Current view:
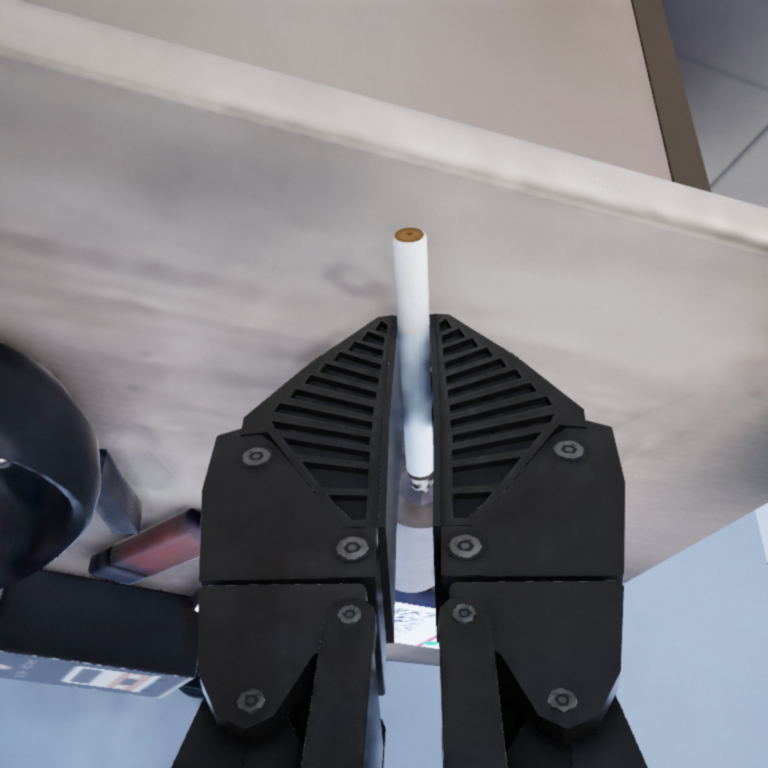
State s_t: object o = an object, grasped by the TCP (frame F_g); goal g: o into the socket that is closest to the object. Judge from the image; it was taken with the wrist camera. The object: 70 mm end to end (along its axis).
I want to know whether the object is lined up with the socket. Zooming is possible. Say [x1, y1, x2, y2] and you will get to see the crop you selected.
[330, 360, 500, 530]
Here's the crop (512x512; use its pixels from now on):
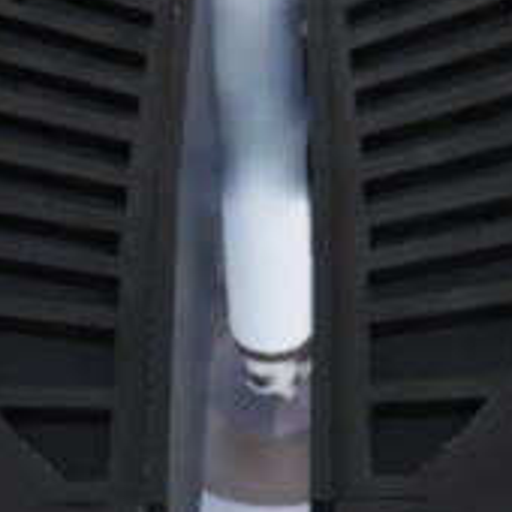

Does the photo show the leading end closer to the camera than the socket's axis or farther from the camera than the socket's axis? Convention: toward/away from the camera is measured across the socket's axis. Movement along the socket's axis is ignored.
closer

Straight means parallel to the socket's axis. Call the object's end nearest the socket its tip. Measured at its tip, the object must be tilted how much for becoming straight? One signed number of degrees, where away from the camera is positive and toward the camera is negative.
+17°

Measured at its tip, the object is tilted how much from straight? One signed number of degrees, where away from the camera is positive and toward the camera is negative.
-17°

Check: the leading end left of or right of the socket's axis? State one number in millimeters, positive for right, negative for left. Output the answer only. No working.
0.6

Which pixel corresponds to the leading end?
(274, 385)

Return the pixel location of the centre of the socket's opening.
(268, 375)

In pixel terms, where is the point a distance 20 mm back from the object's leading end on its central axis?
(266, 204)

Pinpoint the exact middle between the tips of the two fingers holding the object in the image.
(258, 40)

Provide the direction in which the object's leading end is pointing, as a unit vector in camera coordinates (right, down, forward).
[0.06, 0.77, 0.64]

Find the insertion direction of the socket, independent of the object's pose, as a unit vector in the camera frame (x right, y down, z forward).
[-0.02, 0.53, 0.84]

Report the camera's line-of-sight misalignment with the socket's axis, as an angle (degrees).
26

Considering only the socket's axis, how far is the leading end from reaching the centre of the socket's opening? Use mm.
2.5 mm

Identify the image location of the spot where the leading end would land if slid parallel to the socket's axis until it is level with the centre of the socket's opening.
(273, 398)
